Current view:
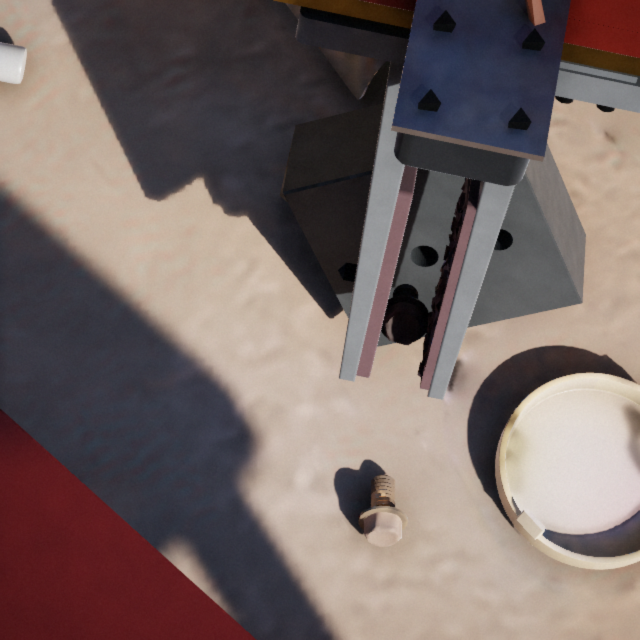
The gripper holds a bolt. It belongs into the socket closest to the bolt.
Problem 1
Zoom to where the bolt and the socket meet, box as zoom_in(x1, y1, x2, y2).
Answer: zoom_in(320, 190, 540, 410)
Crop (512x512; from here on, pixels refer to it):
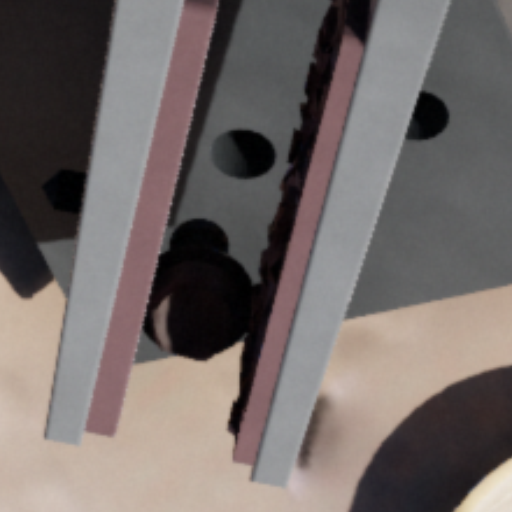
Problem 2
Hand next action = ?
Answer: Swing the bolt's tail end 18.5° to the far side, pivoting on its leading end. Move the bolt 3 mm right and 3 mm to the near side. Then guide it straight in.
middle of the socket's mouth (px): [242, 154]
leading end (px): [199, 243]
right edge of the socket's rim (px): [275, 158]
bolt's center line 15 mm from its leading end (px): [194, 308]
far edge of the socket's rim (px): [239, 178]
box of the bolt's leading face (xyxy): [169, 216, 229, 270]
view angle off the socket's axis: 42.0°
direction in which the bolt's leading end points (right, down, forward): [0.06, -0.42, 0.90]
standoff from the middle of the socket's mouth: 10 mm
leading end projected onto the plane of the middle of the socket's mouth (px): [208, 173]
